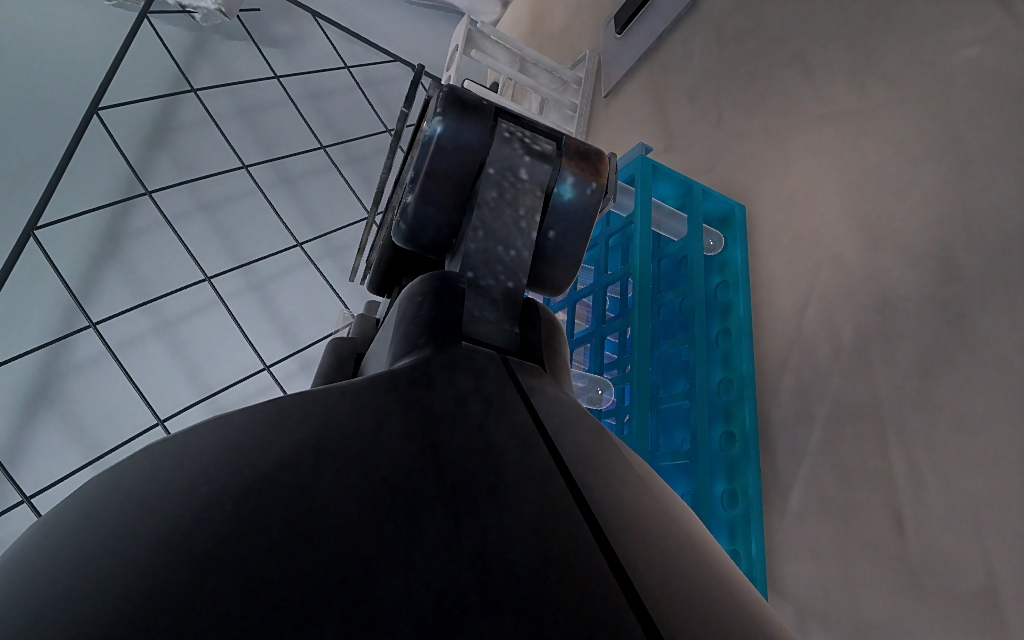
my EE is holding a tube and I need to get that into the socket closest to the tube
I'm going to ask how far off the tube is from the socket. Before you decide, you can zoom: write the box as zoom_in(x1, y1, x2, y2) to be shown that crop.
zoom_in(520, 350, 650, 480)
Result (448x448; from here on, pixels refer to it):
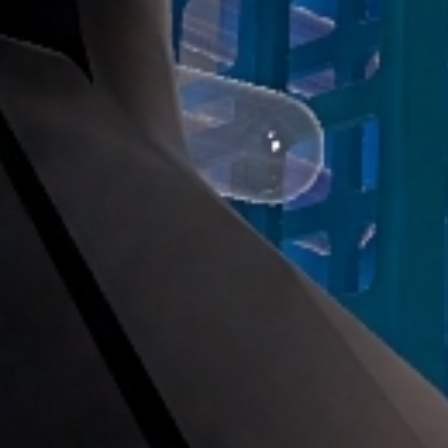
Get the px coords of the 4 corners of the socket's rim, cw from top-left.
(269, 141), (378, 109), (373, 290), (261, 310)
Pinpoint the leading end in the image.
(312, 158)
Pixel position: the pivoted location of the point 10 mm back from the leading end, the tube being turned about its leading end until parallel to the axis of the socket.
(236, 138)
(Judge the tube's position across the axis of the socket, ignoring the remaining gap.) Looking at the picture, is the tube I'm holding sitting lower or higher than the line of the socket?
higher
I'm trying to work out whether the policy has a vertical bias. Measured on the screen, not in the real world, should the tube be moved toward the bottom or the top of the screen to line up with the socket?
Bottom
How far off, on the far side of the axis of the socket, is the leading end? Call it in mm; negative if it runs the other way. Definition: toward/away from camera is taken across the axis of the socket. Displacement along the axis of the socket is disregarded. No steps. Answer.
-0.1
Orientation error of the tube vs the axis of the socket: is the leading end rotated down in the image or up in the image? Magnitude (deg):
Up, 1 degree
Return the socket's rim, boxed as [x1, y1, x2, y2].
[261, 109, 378, 310]
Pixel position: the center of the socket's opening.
(318, 211)
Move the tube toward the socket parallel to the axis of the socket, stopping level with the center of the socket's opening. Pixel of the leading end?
(330, 163)
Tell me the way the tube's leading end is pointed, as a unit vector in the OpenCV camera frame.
[0.87, 0.26, 0.42]
